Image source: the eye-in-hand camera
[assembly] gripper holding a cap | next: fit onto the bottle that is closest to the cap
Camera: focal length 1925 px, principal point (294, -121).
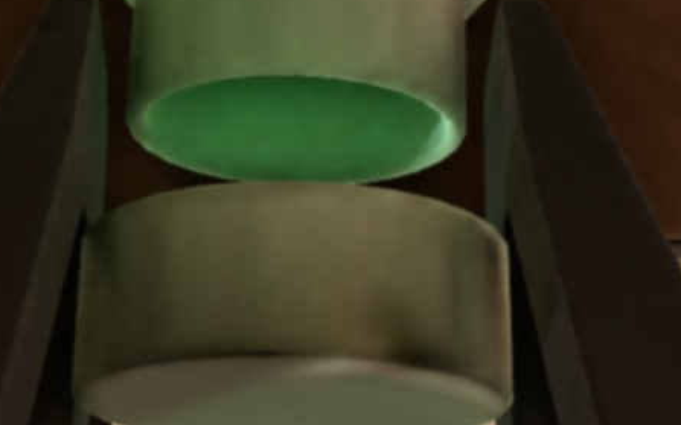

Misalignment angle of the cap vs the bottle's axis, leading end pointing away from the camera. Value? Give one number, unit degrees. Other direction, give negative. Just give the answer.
-0.2
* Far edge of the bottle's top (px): (294, 188)
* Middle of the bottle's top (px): (295, 133)

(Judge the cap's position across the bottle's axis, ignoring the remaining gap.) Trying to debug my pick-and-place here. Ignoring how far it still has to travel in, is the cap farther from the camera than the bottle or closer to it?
Closer

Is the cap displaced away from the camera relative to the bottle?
No
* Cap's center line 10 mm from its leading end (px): (292, 391)
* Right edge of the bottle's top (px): (467, 139)
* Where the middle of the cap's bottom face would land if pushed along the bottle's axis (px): (298, 119)

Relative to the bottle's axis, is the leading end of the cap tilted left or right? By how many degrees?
Left, 0.7 deg
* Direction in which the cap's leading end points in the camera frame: [0.02, -0.89, 0.46]
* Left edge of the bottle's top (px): (123, 128)
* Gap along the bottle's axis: 9 mm
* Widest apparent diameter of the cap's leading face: 425 px
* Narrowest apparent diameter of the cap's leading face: 124 px
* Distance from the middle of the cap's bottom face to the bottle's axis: 3 mm
